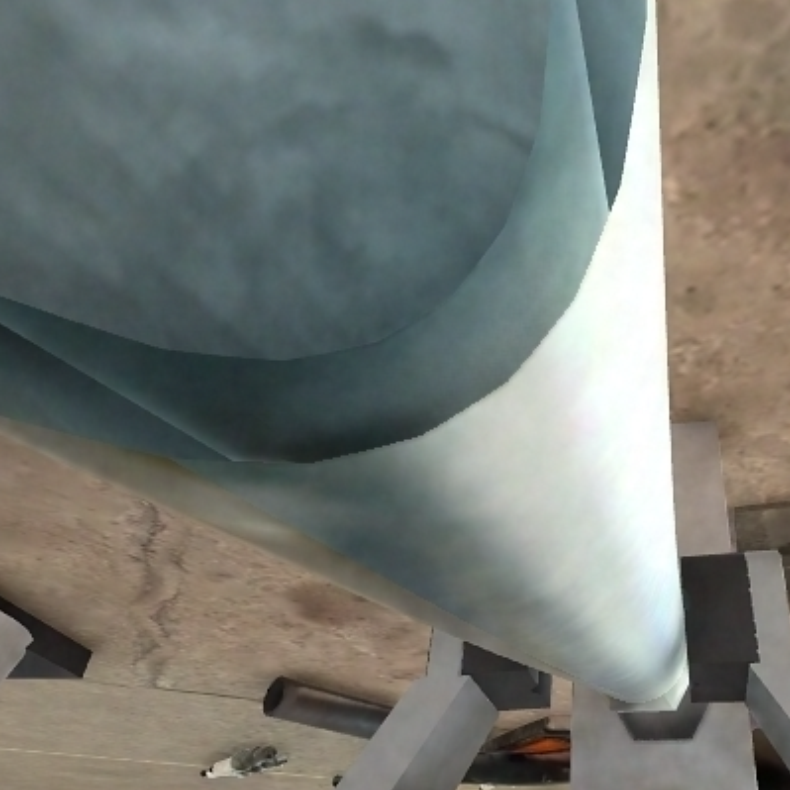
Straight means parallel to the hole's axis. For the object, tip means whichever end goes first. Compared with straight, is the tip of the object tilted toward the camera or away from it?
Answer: The tip is tilted 13° away from the camera.
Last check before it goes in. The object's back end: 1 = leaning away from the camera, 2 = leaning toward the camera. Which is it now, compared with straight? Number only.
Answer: 2
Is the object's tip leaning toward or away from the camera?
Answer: It's leaning away from the camera.
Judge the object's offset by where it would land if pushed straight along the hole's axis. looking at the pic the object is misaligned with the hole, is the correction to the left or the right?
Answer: to the right
